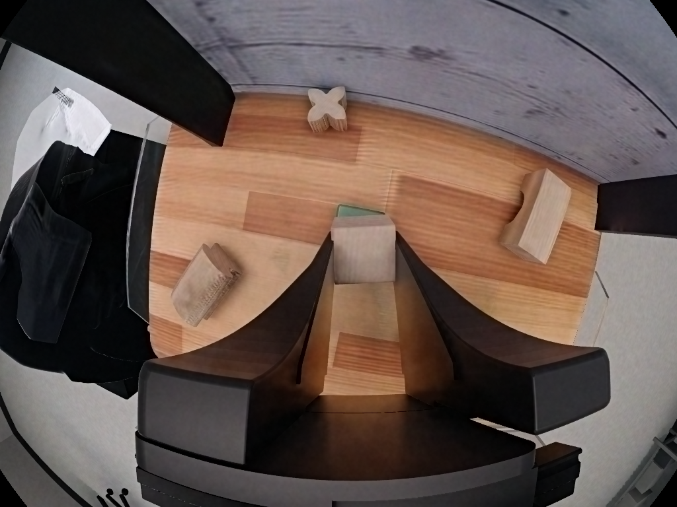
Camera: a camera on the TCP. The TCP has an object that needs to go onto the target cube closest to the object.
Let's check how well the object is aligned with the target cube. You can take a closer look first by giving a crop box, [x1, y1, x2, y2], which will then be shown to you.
[260, 170, 400, 310]
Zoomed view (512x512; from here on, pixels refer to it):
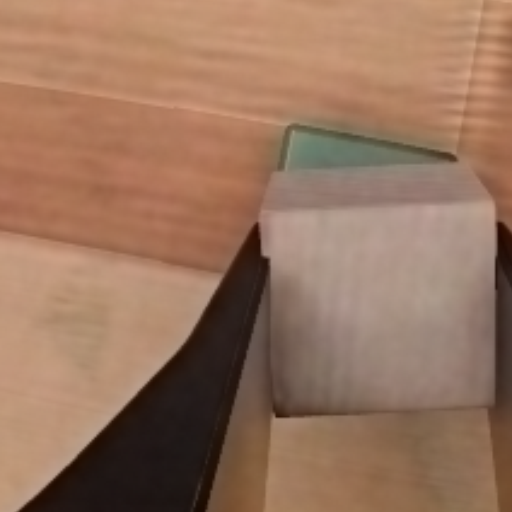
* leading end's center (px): (373,257)
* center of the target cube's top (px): (356,228)
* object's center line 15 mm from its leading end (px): (377,285)
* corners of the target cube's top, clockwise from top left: (285,120), (461,153), (425,336), (251,302)
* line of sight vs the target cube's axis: 2 degrees
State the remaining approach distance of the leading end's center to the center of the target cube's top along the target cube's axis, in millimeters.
Unclear when looking along the axis: probably 0 to 10 mm. A side view would help.
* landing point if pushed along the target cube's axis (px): (372,256)
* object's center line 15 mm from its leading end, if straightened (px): (374,263)
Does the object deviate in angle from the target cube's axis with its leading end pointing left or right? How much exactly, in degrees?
1 degree left
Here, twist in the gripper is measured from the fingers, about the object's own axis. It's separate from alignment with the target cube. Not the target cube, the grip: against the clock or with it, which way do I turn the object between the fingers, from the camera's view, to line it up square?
with
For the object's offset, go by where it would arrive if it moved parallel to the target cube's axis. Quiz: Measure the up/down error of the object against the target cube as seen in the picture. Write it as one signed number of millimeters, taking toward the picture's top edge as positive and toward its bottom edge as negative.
-4 mm
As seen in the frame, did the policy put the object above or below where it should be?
Below
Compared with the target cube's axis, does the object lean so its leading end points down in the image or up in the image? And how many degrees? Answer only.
12 degrees up
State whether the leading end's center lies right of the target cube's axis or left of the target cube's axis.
right
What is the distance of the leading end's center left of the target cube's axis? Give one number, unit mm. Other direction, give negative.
-3
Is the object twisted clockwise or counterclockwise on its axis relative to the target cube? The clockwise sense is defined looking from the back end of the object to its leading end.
counterclockwise
